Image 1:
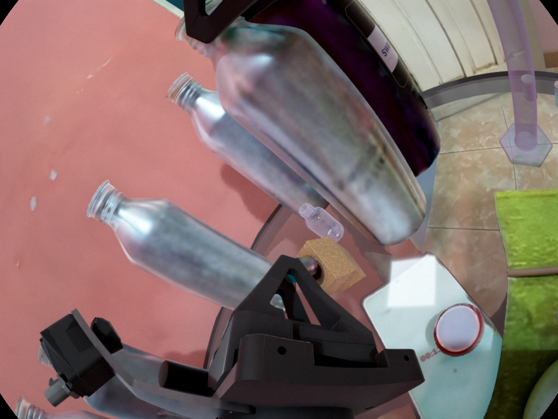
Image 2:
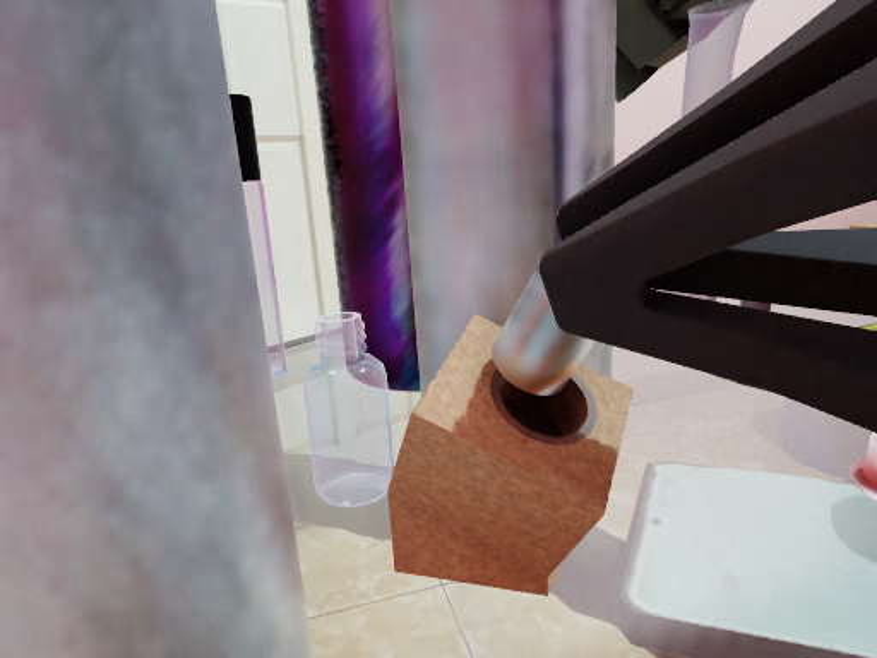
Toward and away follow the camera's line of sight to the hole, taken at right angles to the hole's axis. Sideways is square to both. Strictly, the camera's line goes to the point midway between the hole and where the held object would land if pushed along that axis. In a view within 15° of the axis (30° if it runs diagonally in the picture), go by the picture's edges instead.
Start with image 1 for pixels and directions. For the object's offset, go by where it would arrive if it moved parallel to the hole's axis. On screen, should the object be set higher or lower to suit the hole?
lower

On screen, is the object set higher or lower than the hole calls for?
higher

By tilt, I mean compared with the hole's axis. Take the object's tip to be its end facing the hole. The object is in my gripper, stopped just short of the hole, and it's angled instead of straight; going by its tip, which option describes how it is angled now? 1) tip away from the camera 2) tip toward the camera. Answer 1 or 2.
1
